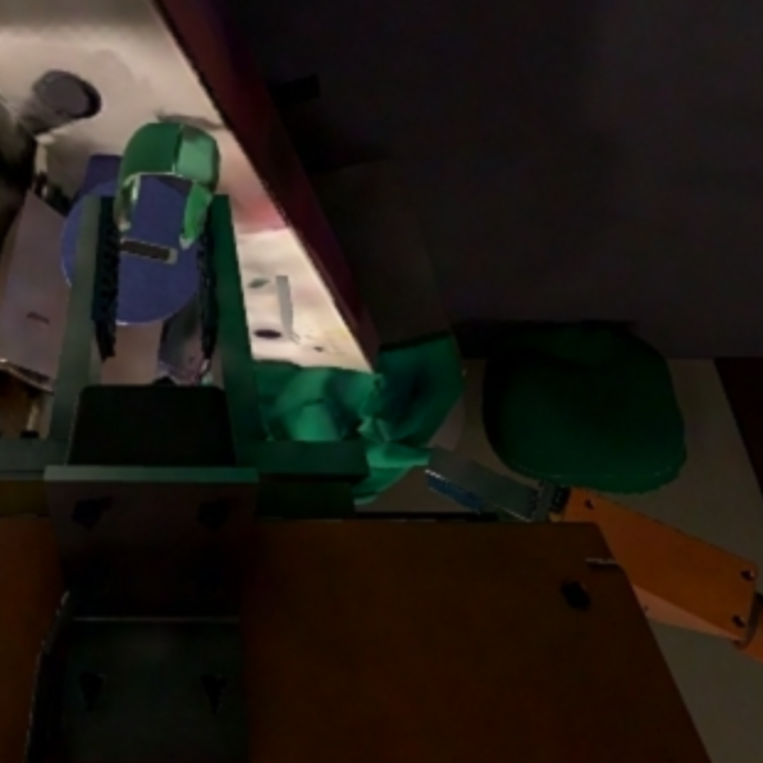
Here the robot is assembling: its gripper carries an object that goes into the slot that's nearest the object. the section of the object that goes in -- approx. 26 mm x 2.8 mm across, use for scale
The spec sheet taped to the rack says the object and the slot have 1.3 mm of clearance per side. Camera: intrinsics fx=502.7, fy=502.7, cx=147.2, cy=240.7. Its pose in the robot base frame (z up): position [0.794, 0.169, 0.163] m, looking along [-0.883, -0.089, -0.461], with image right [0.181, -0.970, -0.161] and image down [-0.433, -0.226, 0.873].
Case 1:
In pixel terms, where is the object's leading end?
(152, 244)
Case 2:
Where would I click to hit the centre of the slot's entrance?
(136, 248)
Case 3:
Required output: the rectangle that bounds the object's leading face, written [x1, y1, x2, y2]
[121, 238, 183, 250]
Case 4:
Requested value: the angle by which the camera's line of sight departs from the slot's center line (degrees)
10.3°
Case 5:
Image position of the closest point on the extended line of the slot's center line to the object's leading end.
(141, 241)
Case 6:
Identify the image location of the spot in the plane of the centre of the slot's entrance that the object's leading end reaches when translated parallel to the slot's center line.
(146, 250)
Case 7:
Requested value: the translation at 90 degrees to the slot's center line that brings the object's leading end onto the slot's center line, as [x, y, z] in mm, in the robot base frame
[0.0, 4.4, 0.0]
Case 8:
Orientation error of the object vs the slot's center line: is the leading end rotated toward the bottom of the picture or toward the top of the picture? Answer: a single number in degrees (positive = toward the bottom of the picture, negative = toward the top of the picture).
-0.9
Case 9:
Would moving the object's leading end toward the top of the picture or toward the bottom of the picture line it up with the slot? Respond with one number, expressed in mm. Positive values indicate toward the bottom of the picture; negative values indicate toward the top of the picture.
-0.9
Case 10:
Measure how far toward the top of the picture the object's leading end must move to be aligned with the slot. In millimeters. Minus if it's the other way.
0.9
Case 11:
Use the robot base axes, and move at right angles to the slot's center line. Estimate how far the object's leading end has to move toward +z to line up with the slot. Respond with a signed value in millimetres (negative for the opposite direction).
0.0
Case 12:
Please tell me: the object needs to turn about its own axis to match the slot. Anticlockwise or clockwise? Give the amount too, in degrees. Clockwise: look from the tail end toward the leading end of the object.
Clockwise, 2.6°
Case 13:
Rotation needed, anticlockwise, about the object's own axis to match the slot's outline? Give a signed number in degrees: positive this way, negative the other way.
-2.6
